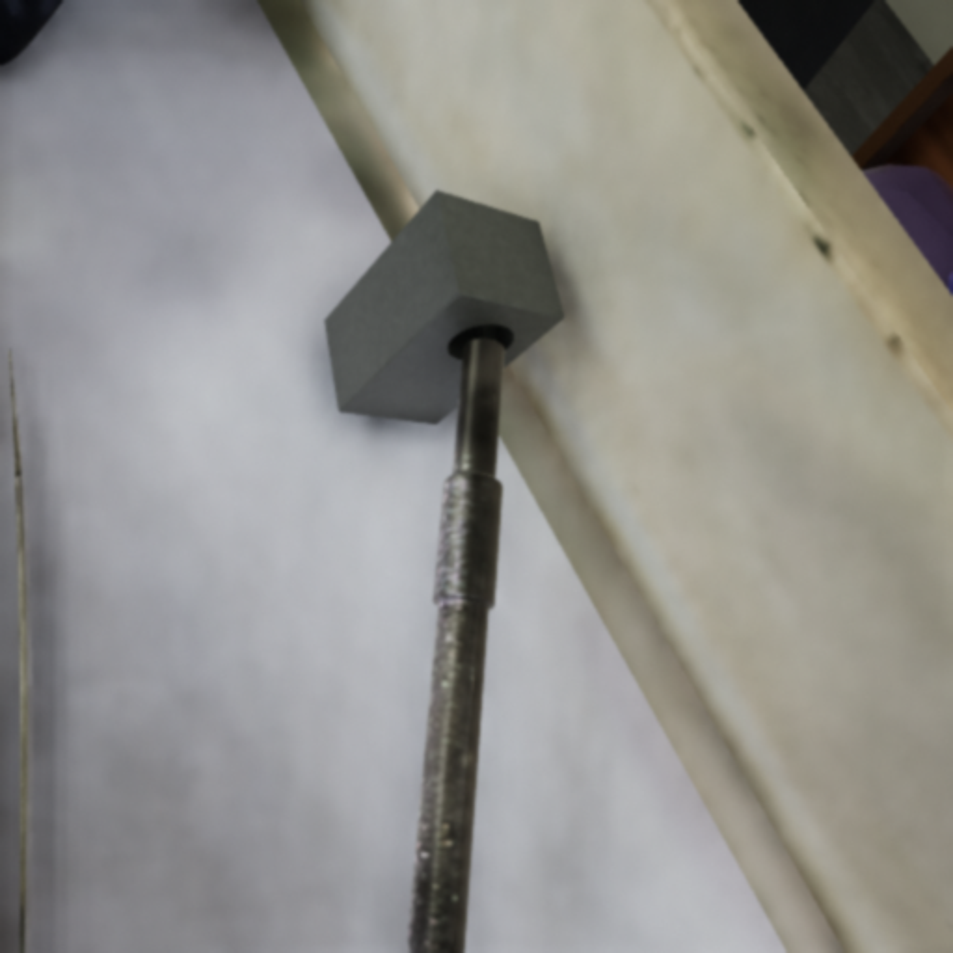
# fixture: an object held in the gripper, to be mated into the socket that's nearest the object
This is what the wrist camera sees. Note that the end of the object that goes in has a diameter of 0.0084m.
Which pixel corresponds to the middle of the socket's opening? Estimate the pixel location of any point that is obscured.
[480, 343]

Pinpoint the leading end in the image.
[484, 348]

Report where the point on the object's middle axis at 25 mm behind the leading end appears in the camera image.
[475, 460]

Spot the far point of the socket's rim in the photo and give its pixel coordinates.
[484, 359]

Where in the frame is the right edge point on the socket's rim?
[514, 335]

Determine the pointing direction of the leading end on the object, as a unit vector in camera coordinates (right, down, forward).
[0.07, -0.92, 0.39]

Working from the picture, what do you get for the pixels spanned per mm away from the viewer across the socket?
2.4

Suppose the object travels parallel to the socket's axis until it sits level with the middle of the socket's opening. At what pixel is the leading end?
[481, 336]

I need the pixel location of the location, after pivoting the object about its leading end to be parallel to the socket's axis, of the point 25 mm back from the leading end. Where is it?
[509, 459]

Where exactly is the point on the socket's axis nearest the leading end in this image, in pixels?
[483, 355]

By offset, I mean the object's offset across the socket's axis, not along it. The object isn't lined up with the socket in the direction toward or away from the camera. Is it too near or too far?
Too near

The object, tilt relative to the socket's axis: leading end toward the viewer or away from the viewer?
away

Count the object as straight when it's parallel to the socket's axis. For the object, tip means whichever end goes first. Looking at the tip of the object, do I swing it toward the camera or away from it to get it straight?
Toward

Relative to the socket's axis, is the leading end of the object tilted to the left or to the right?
right

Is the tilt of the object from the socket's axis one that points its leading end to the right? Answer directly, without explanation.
yes
